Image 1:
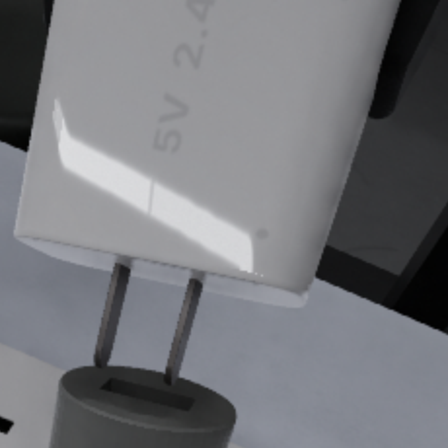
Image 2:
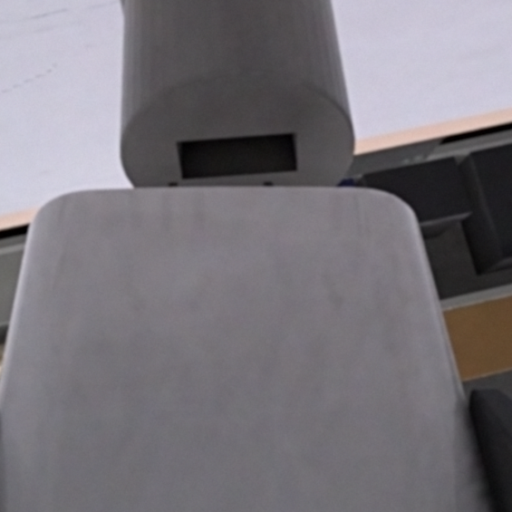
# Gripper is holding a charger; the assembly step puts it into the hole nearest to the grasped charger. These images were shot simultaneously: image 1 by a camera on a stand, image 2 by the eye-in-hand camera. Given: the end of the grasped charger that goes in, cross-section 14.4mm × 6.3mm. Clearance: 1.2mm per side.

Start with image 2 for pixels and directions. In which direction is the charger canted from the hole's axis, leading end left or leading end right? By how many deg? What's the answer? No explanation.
Right, 1°

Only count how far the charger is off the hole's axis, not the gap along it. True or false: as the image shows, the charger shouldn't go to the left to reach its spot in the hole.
True

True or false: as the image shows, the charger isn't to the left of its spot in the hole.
False

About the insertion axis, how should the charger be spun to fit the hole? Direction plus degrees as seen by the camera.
CCW 5°

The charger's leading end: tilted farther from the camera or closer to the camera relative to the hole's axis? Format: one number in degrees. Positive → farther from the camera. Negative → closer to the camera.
13

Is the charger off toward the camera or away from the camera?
away from the camera

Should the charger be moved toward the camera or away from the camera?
toward the camera

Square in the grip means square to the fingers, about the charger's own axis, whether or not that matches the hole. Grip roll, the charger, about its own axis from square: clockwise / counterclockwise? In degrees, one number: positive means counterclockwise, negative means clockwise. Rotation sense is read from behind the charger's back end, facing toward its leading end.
-2
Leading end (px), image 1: (133, 376)
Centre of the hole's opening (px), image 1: (148, 393)
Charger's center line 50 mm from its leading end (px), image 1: (219, 31)
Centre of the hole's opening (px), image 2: (237, 156)
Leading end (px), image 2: (220, 190)
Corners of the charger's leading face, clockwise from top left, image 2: (168, 175), (272, 175), (270, 204), (169, 204)
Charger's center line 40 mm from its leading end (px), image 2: (227, 422)
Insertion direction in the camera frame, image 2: [-0.03, -0.72, 0.69]
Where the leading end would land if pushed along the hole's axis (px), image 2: (219, 172)
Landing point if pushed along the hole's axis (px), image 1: (129, 394)
